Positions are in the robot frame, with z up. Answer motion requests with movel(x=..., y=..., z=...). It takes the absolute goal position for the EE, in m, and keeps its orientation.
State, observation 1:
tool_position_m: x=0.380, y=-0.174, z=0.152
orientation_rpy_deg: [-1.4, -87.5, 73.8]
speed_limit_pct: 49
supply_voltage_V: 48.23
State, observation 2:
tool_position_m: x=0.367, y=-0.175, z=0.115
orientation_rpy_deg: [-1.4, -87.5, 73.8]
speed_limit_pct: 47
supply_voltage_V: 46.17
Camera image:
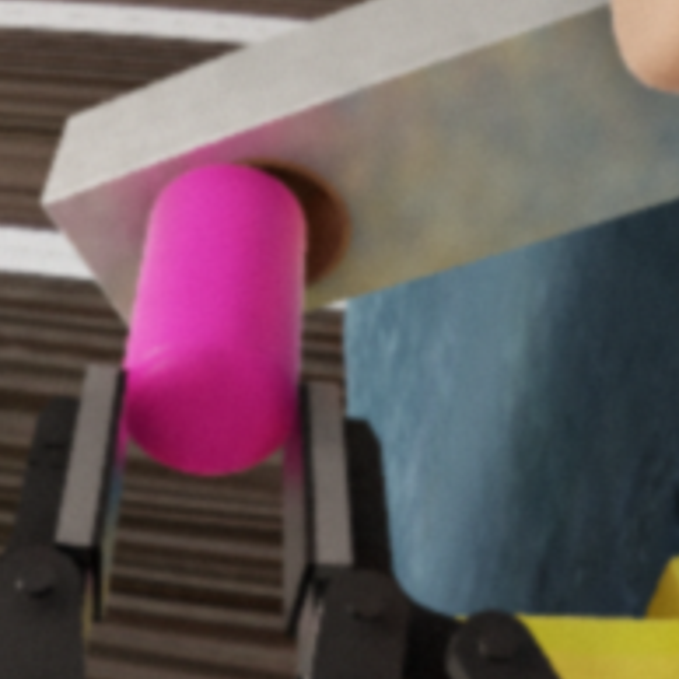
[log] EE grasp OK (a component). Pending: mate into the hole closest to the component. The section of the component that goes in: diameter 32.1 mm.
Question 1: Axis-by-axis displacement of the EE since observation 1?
x=-0.013, y=-0.001, z=-0.037

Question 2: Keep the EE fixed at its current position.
movel(x=0.367, y=-0.175, z=0.115)

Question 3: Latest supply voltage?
46.17 V
